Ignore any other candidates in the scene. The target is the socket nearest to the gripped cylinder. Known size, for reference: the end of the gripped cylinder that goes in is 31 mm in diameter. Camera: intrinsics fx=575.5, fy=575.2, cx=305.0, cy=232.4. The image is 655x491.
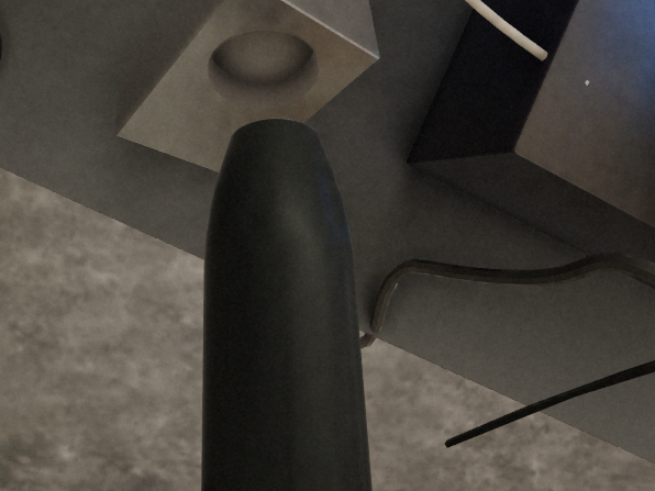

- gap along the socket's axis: 25 mm
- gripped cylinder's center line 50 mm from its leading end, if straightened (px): (286, 303)
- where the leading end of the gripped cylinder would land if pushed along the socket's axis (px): (269, 70)
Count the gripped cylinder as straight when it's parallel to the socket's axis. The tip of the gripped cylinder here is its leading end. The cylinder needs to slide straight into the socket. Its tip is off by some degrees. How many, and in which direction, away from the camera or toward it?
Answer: 10 degrees, toward the camera.
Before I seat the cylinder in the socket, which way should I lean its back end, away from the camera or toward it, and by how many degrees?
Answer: Toward the camera, by 10 degrees.
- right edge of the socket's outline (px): (318, 69)
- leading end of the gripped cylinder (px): (274, 137)
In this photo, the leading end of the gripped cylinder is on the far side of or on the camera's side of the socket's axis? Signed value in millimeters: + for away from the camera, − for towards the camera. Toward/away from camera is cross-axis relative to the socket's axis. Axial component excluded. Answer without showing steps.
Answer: -1
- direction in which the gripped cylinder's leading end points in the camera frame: [-0.05, -0.95, 0.32]
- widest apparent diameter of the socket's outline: 111 px
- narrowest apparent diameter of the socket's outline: 80 px
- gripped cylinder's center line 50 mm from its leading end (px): (281, 313)
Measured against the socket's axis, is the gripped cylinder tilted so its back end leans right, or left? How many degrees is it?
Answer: left, 2°
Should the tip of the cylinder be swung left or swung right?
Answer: It should be swung left.
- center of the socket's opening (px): (263, 72)
